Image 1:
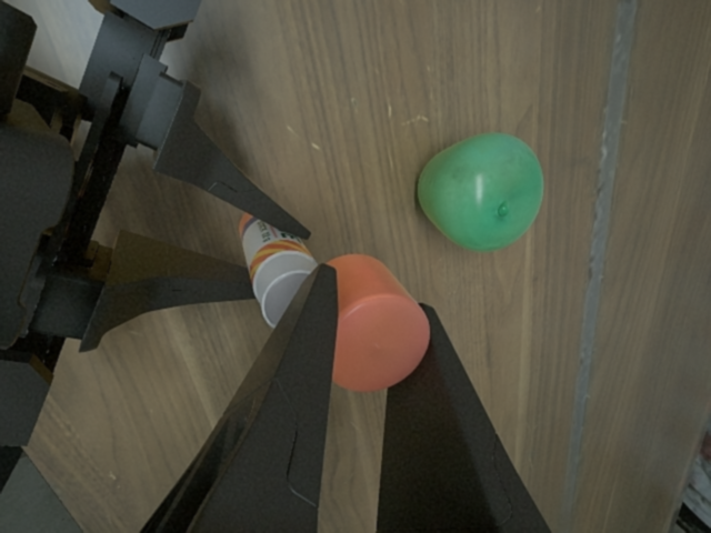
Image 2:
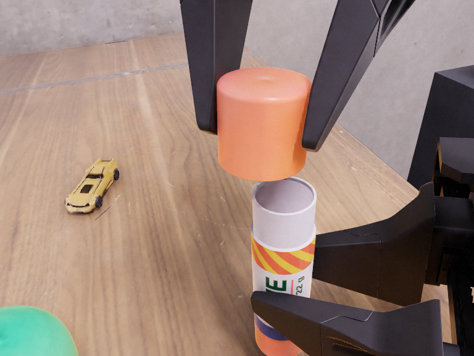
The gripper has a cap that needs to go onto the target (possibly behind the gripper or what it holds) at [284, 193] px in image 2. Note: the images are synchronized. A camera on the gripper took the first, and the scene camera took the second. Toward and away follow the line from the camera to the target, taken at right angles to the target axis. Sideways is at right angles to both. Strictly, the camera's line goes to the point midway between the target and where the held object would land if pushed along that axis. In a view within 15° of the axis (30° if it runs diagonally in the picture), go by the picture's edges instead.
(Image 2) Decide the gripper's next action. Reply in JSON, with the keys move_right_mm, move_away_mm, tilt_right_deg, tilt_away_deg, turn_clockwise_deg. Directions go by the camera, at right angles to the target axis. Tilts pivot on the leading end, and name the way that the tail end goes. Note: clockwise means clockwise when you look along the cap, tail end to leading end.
{"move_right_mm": 7.8, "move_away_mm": 14.7, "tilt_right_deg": -3, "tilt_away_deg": -2, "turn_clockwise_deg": 0}
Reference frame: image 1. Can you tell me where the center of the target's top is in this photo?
(297, 303)
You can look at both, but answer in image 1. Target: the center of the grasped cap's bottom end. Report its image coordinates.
(350, 298)
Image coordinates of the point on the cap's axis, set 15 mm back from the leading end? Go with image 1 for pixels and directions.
(365, 325)
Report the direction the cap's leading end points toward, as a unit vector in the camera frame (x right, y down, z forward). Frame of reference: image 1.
[-0.28, -0.39, 0.88]
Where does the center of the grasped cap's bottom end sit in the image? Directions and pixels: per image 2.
(261, 157)
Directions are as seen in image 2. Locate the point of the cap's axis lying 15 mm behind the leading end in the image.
(263, 113)
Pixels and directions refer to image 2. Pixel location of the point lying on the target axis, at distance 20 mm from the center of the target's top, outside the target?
(285, 148)
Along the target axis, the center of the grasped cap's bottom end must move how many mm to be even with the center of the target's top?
25.5 mm
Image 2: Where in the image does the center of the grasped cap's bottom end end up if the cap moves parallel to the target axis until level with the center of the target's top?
(262, 218)
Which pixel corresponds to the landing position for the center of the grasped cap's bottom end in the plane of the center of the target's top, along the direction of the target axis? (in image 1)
(326, 266)
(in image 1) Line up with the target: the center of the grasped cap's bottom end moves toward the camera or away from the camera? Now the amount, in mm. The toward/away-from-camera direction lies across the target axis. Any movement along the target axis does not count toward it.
7.0 mm away
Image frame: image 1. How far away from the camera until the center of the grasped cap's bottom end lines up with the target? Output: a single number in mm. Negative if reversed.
7.0
